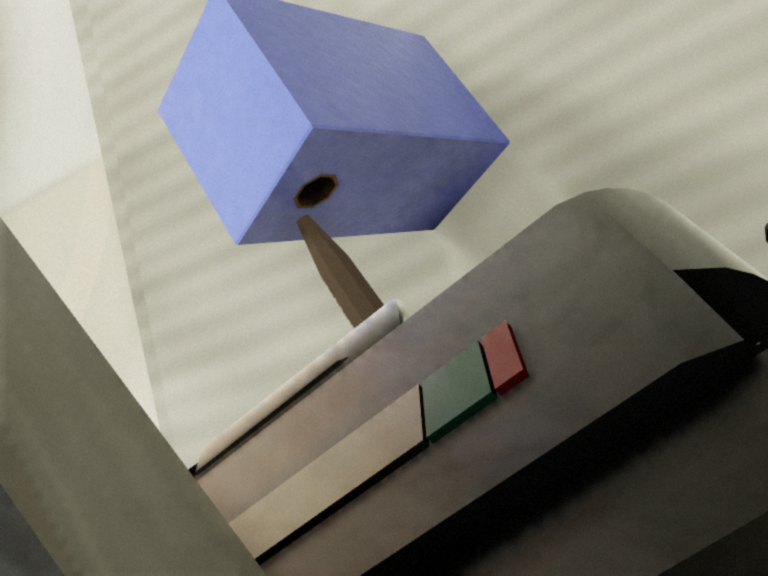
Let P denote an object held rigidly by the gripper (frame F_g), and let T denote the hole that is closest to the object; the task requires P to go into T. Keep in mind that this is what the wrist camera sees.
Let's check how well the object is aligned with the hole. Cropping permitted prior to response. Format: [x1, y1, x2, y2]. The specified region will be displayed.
[190, 140, 400, 350]
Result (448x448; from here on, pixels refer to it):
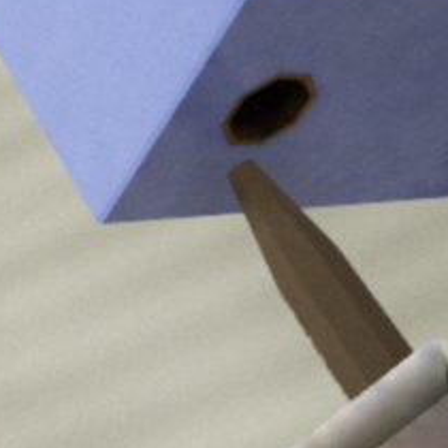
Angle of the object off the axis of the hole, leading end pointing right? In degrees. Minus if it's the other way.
-1
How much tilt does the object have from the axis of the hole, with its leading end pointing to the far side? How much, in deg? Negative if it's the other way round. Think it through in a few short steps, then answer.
Leading end at (238, 167)
20 mm back along its center line: (356, 341)
If it were straight, that would be at (347, 337)
The difference has a component of 9.5 px to the far side
At about 4.1 px/mm, that's 9.5 / 4.1 = 2.3 mm
Its back end leans asin(2.3 / 20) = 7° that way, so its leading end points to the near side
Final answer: -7
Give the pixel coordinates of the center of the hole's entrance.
(269, 110)
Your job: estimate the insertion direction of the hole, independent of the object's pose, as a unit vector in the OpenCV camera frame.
[-0.52, -0.78, 0.35]
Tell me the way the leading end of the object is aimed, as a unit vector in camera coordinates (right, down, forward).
[-0.55, -0.80, 0.24]
